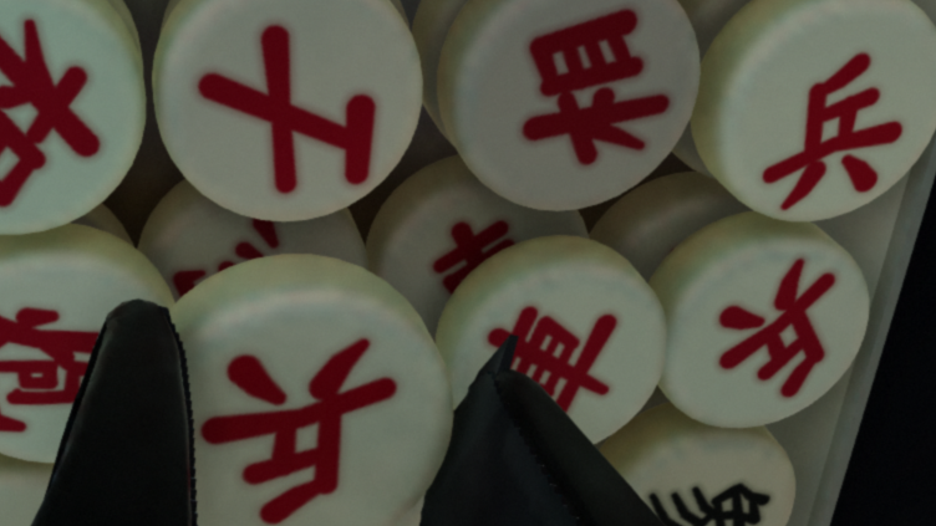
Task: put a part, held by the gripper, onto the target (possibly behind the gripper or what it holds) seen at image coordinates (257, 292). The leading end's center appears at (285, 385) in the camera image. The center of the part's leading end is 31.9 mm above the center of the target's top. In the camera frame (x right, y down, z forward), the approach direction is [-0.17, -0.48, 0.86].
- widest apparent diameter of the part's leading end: 301 px
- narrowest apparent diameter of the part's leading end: 259 px
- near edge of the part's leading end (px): (252, 251)
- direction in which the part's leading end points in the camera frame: [-0.17, -0.42, 0.89]
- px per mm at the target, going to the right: 8.9
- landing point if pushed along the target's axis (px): (246, 228)
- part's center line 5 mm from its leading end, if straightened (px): (293, 417)
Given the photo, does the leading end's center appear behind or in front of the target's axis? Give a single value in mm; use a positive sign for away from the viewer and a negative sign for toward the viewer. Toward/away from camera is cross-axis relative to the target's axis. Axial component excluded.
-8
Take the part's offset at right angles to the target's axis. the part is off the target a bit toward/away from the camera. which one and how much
toward, 8 mm
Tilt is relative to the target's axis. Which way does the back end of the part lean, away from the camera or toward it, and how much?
Toward the camera, 4 degrees.
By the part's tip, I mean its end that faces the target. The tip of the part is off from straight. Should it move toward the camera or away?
toward
